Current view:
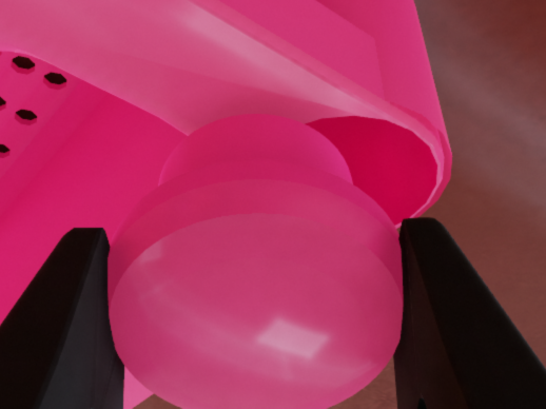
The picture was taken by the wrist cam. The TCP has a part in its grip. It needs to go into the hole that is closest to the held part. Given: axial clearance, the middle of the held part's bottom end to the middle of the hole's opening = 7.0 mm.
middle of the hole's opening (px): (342, 182)
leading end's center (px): (255, 197)
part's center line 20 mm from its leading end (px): (257, 328)
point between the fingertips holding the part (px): (255, 258)
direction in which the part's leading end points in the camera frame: [-0.03, -0.56, 0.83]
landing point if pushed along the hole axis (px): (254, 151)
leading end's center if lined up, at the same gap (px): (347, 228)

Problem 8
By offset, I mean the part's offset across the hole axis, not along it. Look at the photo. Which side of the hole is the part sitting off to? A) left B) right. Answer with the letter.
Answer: A

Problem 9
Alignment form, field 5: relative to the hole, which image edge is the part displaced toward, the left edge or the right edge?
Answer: Left edge

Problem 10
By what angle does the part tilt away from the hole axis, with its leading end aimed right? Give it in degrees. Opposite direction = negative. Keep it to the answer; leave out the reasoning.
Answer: -0.6

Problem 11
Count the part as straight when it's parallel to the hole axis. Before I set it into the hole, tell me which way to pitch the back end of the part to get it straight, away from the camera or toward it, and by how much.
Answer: Away from the camera by 14.0°

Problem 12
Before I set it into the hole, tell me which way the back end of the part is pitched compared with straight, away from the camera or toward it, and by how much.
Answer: Toward the camera by 14.0°

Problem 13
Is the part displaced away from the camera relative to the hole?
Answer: No

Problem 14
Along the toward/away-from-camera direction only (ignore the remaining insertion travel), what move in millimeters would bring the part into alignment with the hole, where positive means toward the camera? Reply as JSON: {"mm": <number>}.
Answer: {"mm": -7.1}
